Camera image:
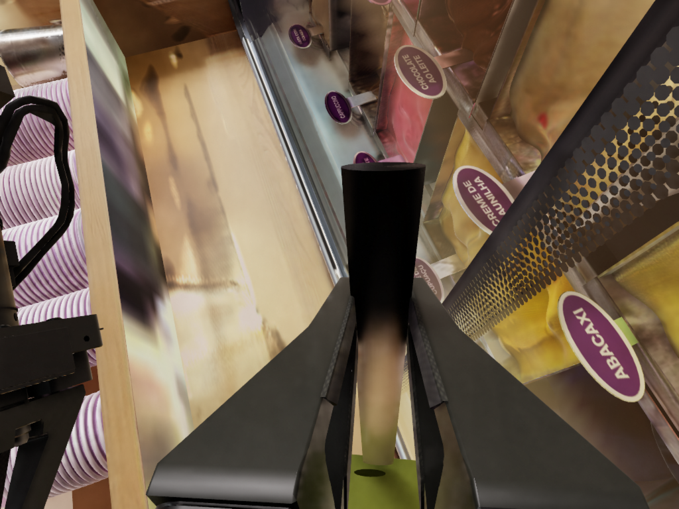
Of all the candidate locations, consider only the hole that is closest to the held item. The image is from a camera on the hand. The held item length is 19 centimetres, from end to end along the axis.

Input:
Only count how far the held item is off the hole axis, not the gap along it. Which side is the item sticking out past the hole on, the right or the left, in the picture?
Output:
right
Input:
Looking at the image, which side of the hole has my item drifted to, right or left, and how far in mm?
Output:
Right, 5 mm
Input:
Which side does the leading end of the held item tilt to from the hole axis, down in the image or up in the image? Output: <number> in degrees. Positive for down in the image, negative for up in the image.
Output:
6
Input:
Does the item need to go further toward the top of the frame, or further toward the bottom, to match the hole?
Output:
Further toward the bottom
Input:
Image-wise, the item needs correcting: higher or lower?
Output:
Lower
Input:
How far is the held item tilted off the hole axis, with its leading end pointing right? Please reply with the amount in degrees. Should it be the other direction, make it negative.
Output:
-1
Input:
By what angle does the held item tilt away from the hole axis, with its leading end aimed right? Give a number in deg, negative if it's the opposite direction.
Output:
-1
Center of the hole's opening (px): (369, 472)
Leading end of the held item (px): (378, 462)
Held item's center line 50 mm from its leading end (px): (378, 428)
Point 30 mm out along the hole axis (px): (368, 462)
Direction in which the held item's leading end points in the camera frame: [0.07, 0.68, 0.73]
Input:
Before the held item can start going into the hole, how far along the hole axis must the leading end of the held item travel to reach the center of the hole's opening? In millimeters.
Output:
Unclear from nearly end-on: probably 0 to 12 mm. A look from the side would settle it.
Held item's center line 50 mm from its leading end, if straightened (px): (377, 440)
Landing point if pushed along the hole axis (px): (378, 464)
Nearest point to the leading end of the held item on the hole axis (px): (369, 470)
